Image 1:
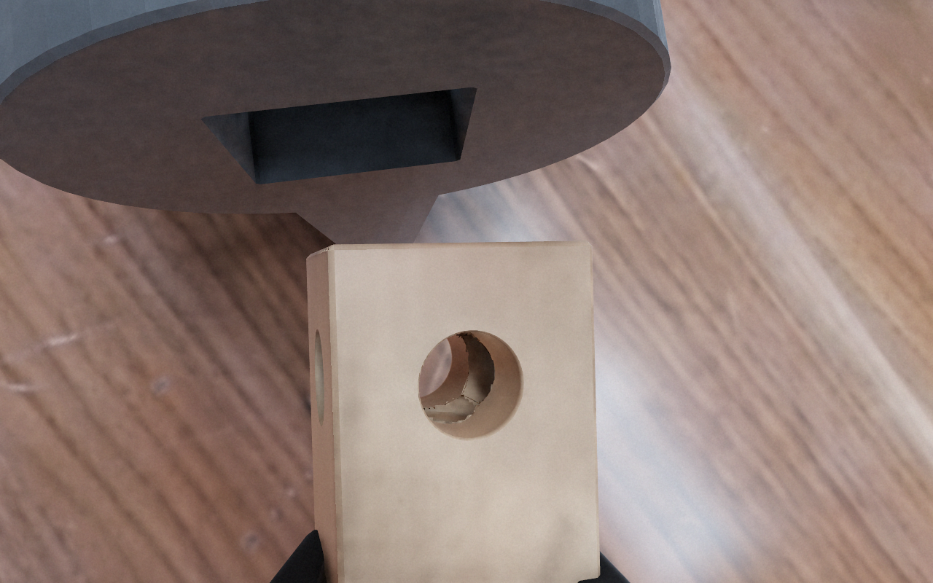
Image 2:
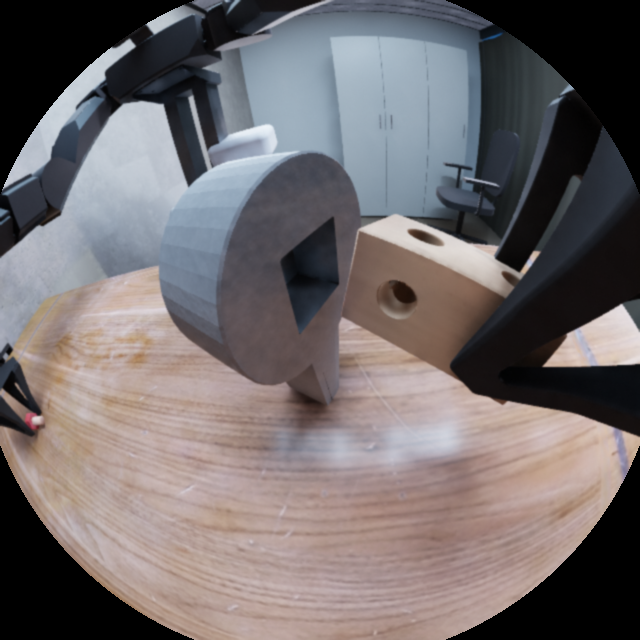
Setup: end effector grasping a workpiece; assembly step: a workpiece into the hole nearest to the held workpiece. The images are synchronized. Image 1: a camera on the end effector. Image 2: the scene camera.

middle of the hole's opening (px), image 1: (351, 142)
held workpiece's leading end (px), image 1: (434, 248)
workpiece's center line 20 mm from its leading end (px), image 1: (438, 406)
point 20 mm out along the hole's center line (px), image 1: (370, 292)
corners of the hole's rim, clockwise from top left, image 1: (199, 117), (477, 86), (459, 160), (256, 184)
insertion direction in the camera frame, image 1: [-0.14, -0.99, 0.09]
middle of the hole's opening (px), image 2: (316, 274)
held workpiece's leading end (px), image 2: (369, 261)
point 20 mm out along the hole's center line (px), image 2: (371, 289)
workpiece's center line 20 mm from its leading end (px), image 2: (424, 286)
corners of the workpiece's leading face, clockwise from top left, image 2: (357, 227), (394, 213), (376, 282), (339, 317)
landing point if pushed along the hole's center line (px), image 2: (327, 251)
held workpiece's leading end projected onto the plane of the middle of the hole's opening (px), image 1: (417, 125)
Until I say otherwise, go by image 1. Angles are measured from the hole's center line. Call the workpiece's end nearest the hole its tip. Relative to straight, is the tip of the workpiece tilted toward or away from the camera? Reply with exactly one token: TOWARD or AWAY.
TOWARD
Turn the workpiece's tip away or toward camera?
away
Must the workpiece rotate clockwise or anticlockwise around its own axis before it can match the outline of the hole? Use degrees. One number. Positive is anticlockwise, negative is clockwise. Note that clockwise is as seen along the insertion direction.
+11.4
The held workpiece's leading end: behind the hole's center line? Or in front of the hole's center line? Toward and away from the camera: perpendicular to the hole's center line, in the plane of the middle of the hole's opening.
in front
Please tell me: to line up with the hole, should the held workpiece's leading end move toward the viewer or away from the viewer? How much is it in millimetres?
4.2 mm away
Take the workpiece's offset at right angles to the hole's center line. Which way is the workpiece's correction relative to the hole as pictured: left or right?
Left
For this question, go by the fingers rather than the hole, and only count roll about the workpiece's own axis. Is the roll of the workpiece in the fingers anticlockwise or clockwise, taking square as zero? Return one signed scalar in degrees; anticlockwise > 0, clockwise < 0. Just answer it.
-12.9
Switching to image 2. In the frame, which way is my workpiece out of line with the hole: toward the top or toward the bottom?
top
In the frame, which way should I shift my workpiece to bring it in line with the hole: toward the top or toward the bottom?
bottom
